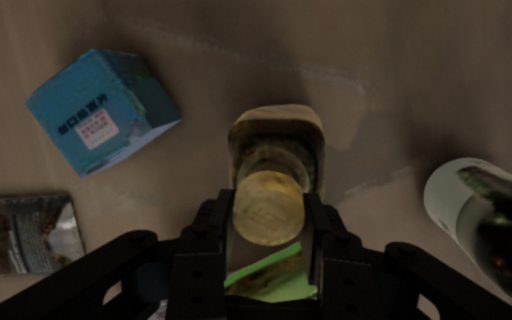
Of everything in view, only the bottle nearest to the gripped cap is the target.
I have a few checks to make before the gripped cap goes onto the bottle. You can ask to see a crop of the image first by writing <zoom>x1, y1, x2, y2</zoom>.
<zoom>200, 130, 320, 250</zoom>
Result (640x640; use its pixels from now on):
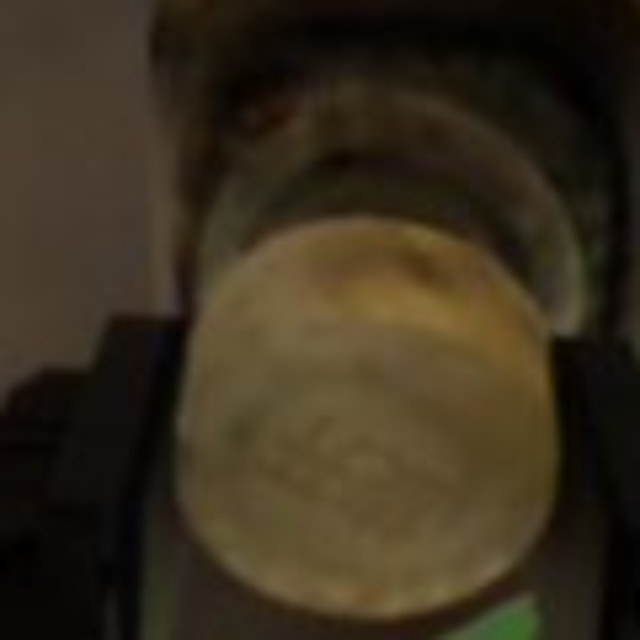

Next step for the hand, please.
Swing the gripped cap's rear end 9 degrees left and 14 degrees towards the camera, pivoting on its leading end. Then push it straight on.
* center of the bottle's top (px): (370, 337)
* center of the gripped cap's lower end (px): (368, 367)
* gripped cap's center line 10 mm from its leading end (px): (370, 439)
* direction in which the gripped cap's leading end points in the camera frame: [0.01, -0.47, 0.88]
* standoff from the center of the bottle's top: 6.6 mm
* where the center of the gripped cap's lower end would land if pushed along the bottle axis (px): (373, 341)
